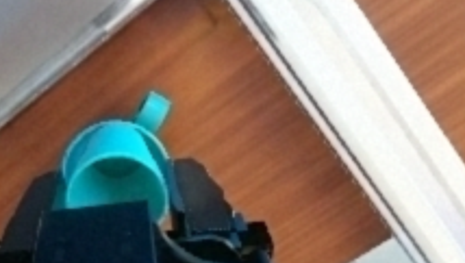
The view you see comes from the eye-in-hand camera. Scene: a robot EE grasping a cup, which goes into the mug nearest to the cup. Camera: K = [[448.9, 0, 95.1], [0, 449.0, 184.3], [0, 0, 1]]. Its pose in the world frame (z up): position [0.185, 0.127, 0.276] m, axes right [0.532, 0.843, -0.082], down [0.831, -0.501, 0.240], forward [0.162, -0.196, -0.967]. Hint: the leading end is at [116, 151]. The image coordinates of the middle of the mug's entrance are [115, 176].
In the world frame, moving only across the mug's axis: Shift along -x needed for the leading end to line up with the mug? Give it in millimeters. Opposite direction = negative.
-12

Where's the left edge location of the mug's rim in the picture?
[64, 175]

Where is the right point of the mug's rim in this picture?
[167, 177]

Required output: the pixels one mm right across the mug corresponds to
1.9

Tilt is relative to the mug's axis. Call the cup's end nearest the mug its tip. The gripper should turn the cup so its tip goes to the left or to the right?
So the tip goes to the right.

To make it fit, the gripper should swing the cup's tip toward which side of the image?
Right

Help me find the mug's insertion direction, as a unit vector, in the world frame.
[0.00, 0.00, -1.00]

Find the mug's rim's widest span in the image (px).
103

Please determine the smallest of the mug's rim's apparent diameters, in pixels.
100

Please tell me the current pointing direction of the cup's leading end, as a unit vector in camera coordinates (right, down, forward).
[0.04, -0.44, 0.90]

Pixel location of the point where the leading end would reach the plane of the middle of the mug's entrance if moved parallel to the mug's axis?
[117, 149]

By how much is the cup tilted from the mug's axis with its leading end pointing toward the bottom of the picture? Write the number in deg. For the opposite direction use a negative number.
-12.4

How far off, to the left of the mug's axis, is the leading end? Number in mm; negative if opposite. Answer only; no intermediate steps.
-1

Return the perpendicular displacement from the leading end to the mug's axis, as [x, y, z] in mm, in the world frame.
[11.7, -8.3, 0.0]

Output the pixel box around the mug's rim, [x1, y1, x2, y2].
[64, 125, 167, 225]

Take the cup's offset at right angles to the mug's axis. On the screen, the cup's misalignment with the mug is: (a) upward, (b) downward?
(a) upward

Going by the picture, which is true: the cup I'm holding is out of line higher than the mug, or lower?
higher

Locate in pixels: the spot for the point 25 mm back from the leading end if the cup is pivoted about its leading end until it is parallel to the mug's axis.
[114, 160]
